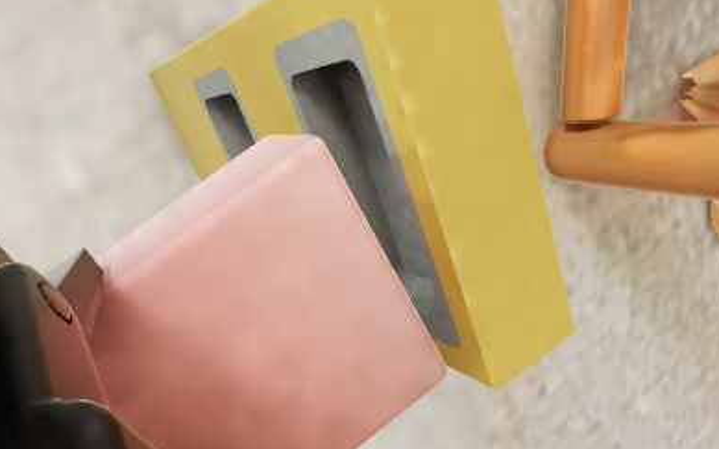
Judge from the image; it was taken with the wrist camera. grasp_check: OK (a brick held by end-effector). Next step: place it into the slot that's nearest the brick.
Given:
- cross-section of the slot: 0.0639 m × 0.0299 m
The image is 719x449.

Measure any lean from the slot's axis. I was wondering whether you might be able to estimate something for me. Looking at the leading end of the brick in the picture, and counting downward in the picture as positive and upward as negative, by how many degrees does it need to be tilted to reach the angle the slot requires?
+5°

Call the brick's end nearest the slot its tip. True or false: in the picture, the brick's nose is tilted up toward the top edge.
True

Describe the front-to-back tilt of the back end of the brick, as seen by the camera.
Leaning away from the camera

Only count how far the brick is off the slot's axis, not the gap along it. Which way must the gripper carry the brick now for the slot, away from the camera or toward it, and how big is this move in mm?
Away from the camera, 13.3 mm.

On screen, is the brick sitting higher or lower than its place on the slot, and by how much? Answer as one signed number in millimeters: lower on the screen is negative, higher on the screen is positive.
-10.1 mm

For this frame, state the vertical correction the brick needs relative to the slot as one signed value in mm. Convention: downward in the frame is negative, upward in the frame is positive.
+10.1 mm

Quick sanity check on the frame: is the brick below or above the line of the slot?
Below
